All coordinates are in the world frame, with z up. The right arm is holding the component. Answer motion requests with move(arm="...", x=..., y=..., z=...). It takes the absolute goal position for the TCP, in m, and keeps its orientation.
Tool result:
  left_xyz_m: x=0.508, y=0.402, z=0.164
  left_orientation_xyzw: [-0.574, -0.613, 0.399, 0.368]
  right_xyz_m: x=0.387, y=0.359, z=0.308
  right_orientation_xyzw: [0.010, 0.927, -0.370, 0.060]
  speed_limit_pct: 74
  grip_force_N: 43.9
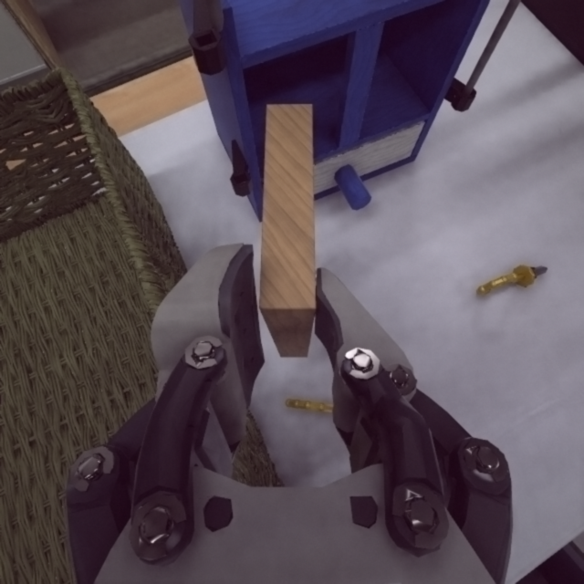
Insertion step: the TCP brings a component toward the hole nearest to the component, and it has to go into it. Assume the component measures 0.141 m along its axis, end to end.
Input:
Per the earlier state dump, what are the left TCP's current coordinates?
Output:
x=0.508, y=0.402, z=0.164
